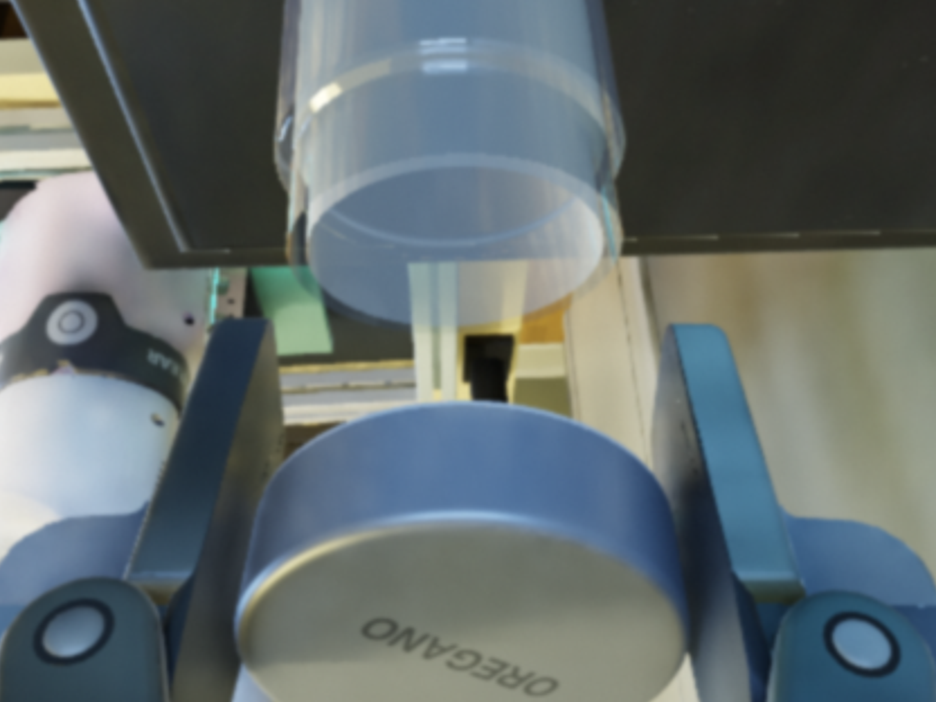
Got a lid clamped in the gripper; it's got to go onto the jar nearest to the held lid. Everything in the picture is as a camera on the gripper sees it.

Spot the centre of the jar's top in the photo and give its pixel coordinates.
[451, 174]
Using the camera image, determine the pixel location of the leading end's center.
[465, 536]
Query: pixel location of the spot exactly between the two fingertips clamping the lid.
[468, 374]
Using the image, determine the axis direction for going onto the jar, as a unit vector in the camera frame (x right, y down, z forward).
[-0.06, -0.84, 0.54]
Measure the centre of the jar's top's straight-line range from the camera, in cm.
12.7 cm
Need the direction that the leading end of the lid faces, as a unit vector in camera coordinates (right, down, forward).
[-0.01, -0.63, 0.77]
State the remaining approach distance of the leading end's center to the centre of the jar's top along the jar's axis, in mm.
43.1 mm
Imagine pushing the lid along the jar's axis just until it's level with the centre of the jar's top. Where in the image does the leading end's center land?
[451, 210]
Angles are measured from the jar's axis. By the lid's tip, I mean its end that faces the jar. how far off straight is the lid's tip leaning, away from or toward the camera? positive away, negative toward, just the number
+18°
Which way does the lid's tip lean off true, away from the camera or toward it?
Away
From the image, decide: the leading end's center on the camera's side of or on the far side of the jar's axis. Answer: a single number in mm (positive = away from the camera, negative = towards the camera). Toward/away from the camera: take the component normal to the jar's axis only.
7.8
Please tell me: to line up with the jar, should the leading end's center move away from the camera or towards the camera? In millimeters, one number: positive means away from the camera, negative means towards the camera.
-7.8
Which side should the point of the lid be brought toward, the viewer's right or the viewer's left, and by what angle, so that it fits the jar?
The viewer's left, 3°
